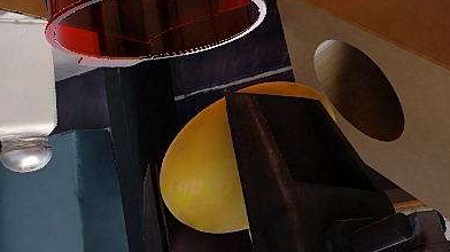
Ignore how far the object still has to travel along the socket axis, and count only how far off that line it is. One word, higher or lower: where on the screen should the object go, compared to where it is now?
lower
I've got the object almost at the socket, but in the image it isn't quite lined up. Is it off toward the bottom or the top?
top
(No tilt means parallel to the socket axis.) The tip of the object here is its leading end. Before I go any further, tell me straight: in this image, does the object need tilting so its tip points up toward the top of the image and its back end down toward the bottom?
Yes
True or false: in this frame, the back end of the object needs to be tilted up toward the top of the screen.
False
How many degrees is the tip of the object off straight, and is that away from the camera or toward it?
3°, toward the camera
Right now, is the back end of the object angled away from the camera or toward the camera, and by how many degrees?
Away from the camera, 3 degrees
